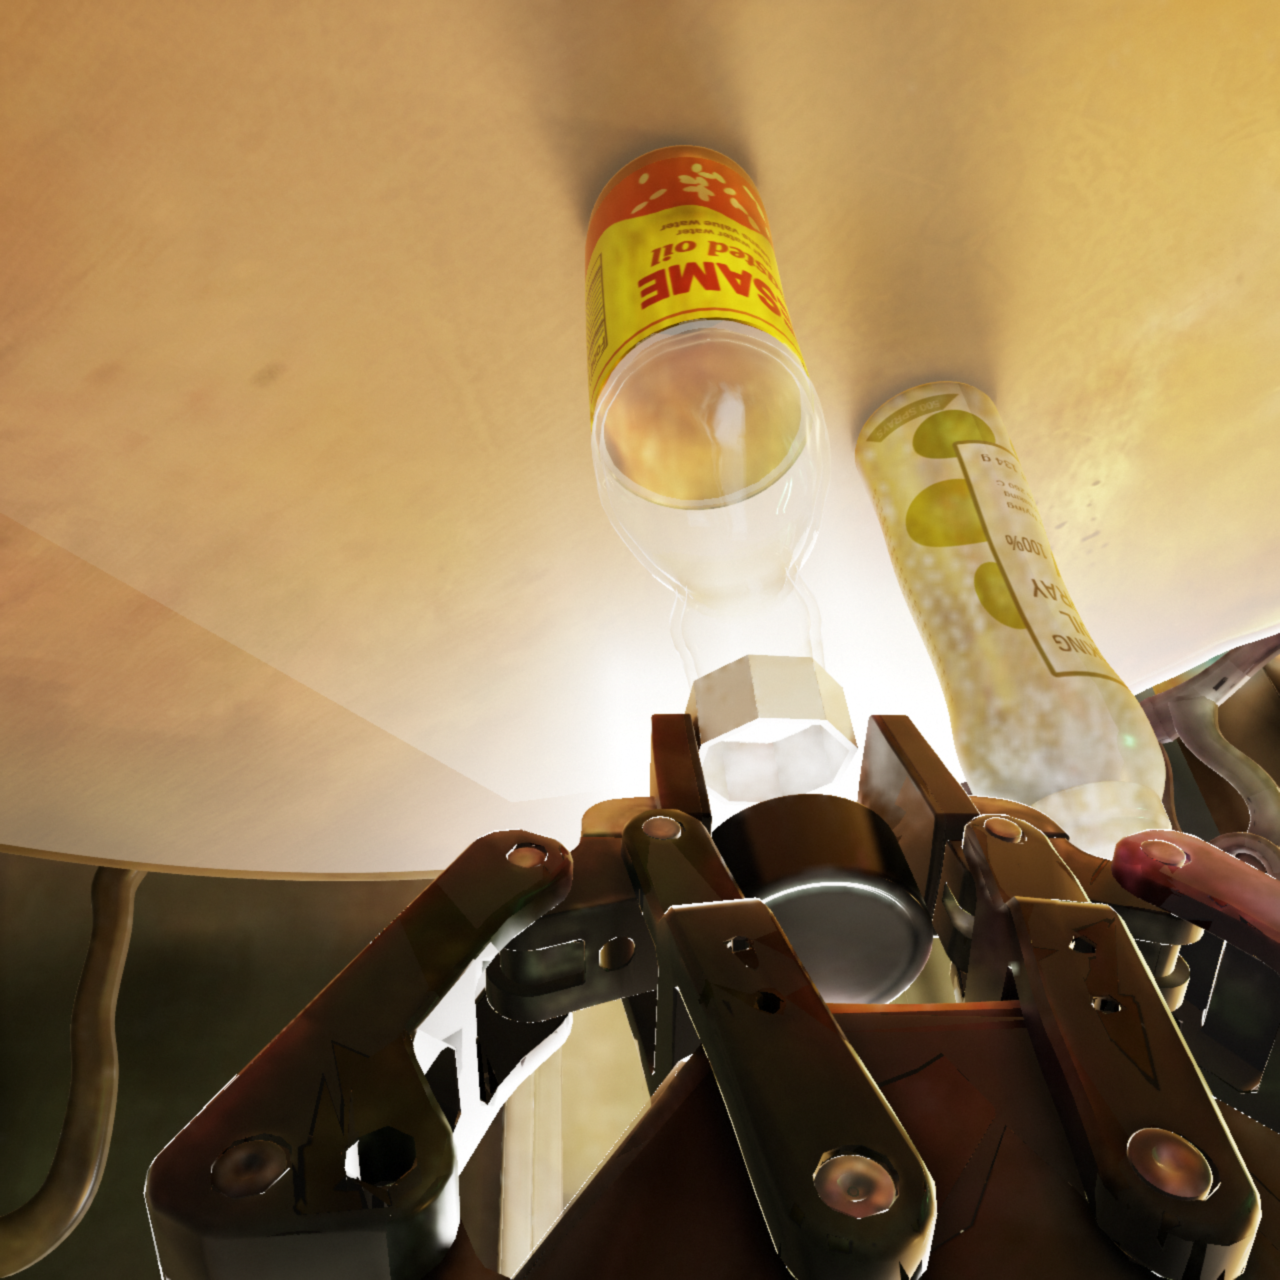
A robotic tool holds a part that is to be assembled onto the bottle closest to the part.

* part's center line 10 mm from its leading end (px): (805, 920)
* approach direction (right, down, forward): [-0.06, -0.76, 0.65]
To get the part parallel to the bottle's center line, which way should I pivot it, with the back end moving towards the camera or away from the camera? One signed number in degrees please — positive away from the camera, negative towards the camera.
+17
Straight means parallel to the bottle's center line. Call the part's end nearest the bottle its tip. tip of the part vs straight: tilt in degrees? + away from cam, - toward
+17°
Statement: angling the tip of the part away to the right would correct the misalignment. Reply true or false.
true
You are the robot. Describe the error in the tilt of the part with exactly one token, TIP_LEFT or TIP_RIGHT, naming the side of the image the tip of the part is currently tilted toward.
TIP_LEFT
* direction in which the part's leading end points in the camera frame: [-0.05, -0.53, 0.85]
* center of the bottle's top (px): (773, 764)
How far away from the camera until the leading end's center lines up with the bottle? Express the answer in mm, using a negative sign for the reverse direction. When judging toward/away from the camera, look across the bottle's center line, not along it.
0
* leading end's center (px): (793, 872)
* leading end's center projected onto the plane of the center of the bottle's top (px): (774, 764)
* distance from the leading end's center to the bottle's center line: 0 mm
